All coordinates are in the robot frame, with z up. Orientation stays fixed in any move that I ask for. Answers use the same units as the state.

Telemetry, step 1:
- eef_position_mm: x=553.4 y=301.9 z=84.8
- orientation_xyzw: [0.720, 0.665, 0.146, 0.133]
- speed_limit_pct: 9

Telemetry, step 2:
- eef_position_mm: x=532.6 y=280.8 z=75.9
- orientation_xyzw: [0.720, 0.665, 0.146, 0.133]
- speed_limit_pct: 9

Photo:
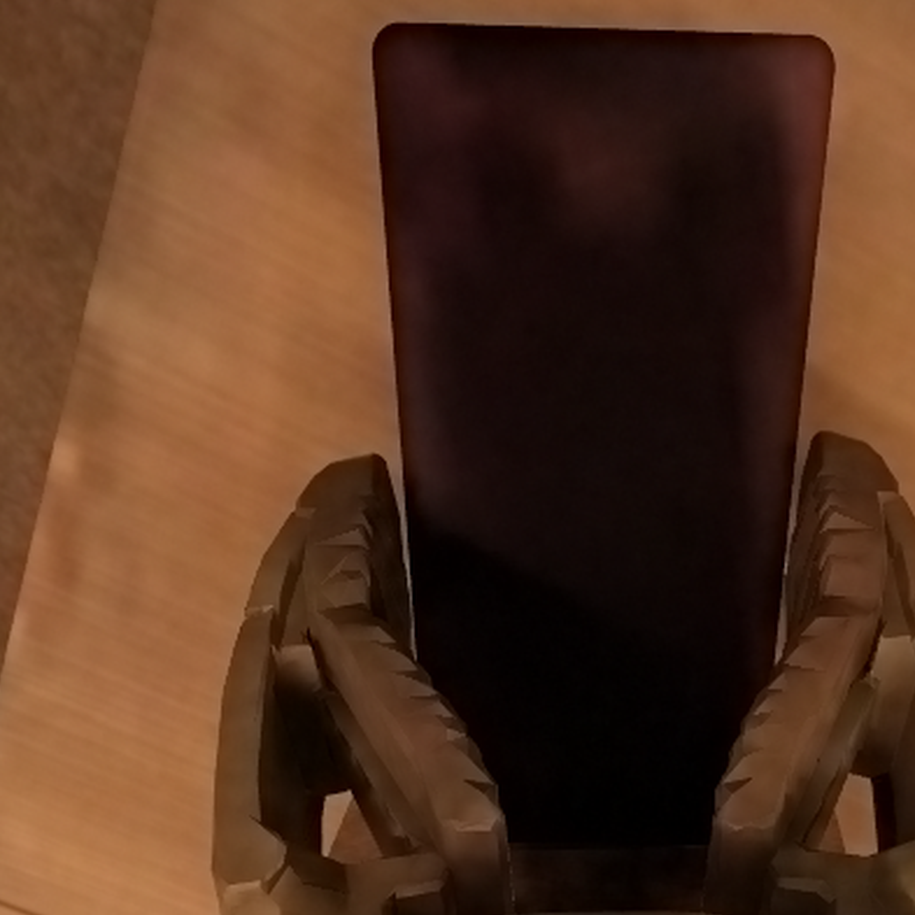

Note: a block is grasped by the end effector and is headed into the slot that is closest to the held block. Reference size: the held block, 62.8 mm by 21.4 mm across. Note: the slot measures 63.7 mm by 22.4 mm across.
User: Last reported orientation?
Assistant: [0.720, 0.665, 0.146, 0.133]
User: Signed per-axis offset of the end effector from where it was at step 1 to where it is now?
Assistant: x=-20.8 y=-21.1 z=-8.9
